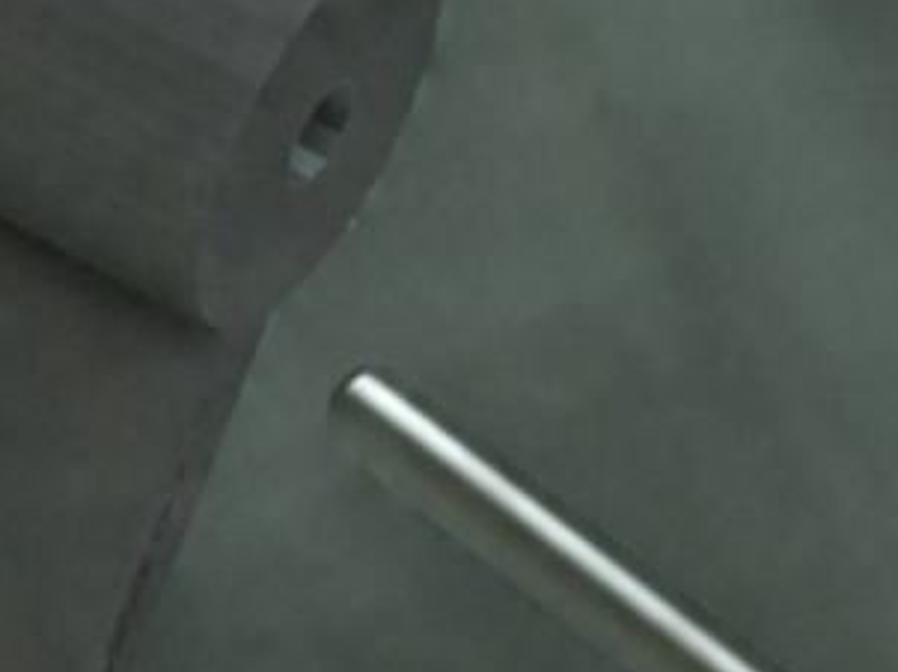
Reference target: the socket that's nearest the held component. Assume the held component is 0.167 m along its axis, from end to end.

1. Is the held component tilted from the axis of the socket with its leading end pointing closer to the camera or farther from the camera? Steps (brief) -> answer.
If it were straight, the held component would be seen about 72° from end-on
It's seen about 63° from end-on
Its back end leans 72 - 63 = 9° closer to the camera, so its leading end points farther from the camera
=> Farther
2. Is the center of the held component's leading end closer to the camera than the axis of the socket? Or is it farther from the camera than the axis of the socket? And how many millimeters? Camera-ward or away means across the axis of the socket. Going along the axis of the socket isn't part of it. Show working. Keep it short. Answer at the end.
Leading end at (347, 395), socket at (321, 133)
Gap along the axis ≈ 7.1 mm
Pushed straight in, it lands at (226, 328)
Its miss has a component of 10.0 px farther from the camera
Scale that way ≈ 6.53 px/mm
Offset = 10.0 / 6.53 = 1.5 mm
=> Farther, 1.5 mm
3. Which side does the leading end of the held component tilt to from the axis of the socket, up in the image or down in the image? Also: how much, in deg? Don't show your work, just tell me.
Up, 7°
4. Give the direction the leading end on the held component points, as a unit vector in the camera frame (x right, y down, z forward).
[-0.74, -0.56, 0.37]
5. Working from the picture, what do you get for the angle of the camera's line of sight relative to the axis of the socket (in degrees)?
71°
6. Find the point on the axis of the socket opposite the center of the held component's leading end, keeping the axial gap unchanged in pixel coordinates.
(443, 200)
